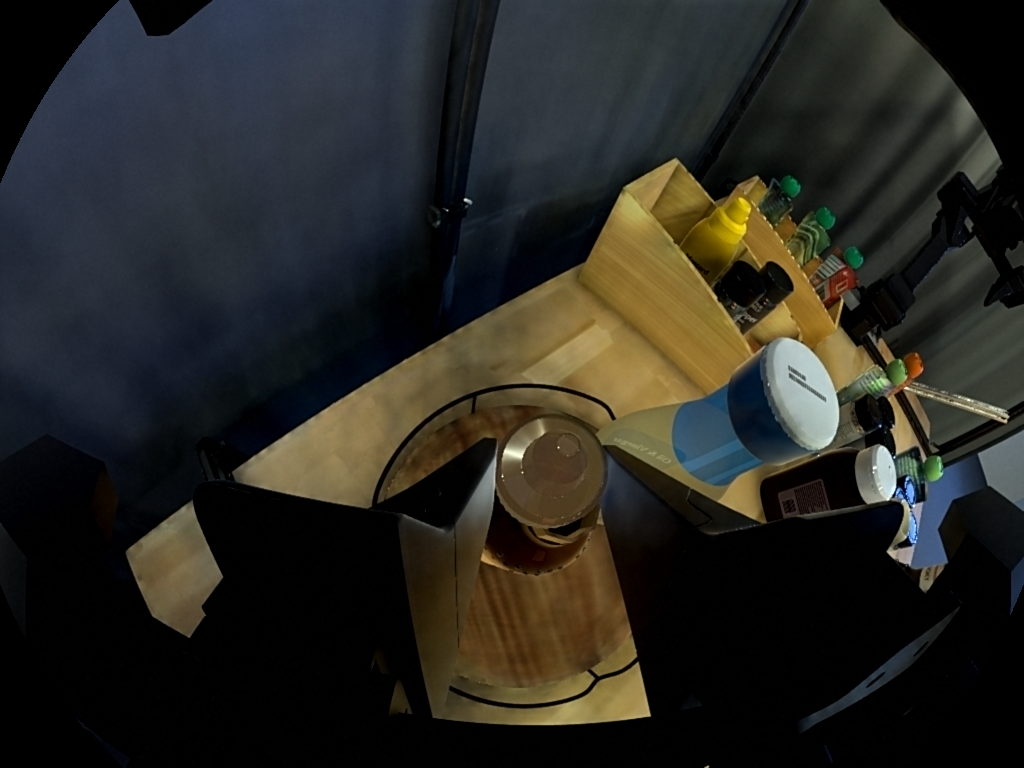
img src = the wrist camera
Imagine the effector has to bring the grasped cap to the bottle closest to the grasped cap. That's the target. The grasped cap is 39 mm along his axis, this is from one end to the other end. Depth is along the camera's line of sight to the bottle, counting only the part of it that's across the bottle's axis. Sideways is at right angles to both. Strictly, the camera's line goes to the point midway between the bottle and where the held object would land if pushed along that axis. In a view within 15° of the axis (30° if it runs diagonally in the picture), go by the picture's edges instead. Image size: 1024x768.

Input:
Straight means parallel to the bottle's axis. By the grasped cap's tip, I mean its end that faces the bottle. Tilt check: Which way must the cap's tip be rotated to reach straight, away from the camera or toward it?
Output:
The tip must be rotated 8.7° toward the camera.

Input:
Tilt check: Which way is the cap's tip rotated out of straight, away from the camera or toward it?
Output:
The tip is rotated 8.7° away from the camera.

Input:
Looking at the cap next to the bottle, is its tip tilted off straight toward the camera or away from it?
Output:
Its tip is tilted off away from the camera.

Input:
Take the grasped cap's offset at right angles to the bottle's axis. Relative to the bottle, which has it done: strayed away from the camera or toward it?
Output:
toward

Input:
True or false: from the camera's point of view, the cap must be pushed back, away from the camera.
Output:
True

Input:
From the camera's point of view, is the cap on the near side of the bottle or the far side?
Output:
The near side.

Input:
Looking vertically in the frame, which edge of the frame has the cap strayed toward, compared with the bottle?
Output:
The top edge

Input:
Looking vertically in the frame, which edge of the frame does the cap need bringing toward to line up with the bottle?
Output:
The bottom edge

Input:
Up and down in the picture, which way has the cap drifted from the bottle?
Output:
Up
